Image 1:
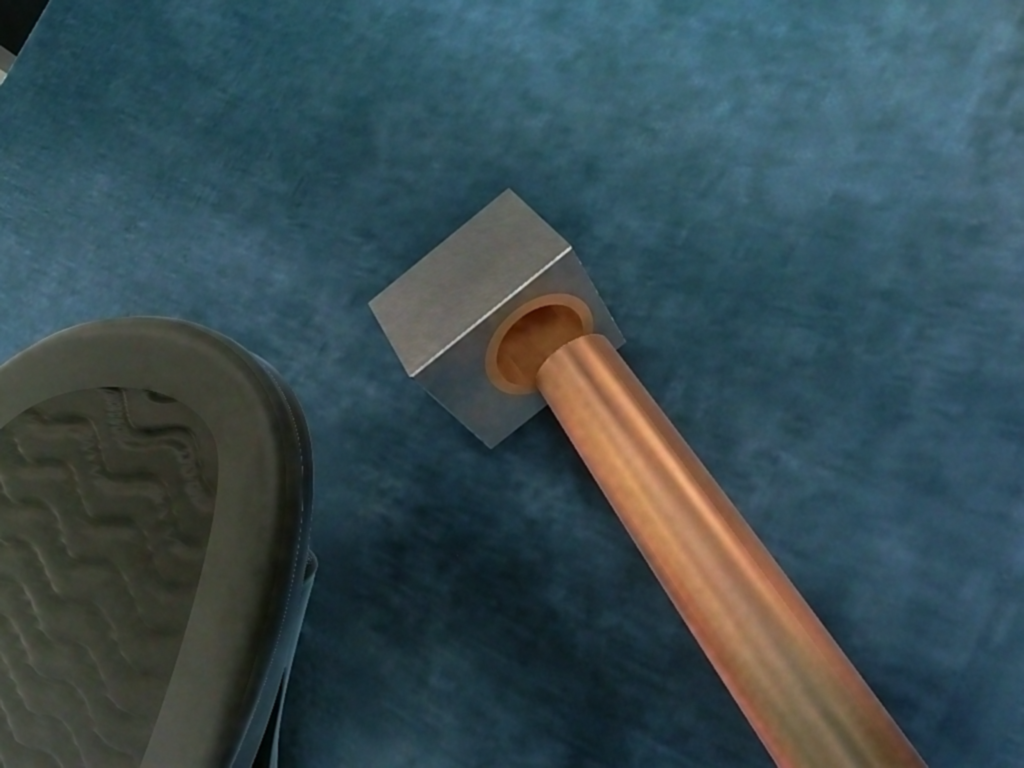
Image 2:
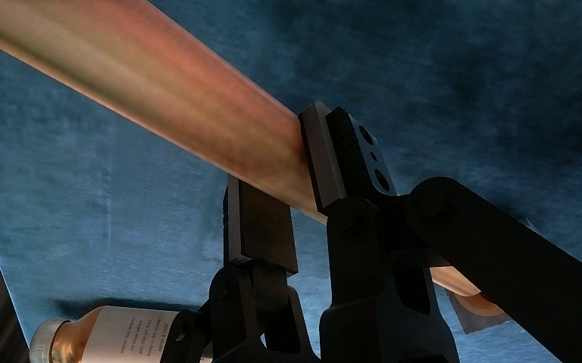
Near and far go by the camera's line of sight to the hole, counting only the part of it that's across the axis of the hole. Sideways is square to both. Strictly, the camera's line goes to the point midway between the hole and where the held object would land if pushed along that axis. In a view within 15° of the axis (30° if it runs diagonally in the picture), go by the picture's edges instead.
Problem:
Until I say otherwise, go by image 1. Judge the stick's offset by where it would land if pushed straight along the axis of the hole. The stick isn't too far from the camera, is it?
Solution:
Yes, it is.

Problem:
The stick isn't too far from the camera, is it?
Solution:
Yes, it is.

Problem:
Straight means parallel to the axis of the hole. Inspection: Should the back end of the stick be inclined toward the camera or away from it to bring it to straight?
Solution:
The back end should be inclined 15° toward the camera.

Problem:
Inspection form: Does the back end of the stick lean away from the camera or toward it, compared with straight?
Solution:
The back end leans 15° away from the camera.

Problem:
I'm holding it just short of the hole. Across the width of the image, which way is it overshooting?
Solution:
To the right.
